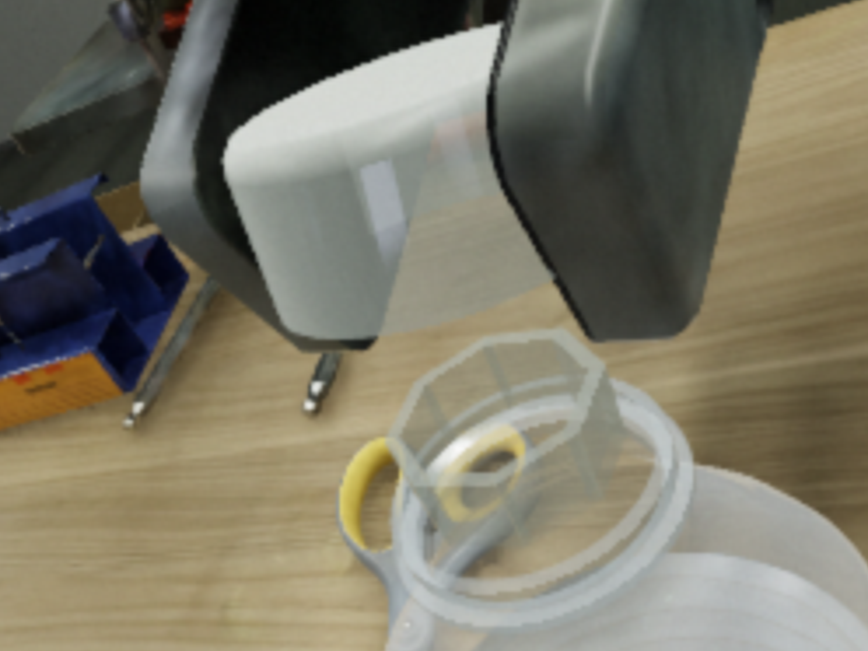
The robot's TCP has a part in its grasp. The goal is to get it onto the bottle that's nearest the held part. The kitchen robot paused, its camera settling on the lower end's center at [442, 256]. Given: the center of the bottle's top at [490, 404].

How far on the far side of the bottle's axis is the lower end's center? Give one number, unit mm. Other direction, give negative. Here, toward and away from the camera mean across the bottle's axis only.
-1.9
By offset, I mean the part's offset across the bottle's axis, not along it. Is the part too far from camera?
No
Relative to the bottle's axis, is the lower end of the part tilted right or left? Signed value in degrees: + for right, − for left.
-9
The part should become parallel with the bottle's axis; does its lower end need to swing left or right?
Right
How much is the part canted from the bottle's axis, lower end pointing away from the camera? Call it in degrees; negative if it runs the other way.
-10
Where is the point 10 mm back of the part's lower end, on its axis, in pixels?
[402, 102]
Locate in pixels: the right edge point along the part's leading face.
[611, 199]
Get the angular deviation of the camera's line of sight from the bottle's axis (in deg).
55
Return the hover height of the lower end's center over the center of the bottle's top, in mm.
14.6
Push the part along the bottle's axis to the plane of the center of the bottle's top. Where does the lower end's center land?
[508, 410]
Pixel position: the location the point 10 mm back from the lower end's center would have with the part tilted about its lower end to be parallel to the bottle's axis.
[383, 119]
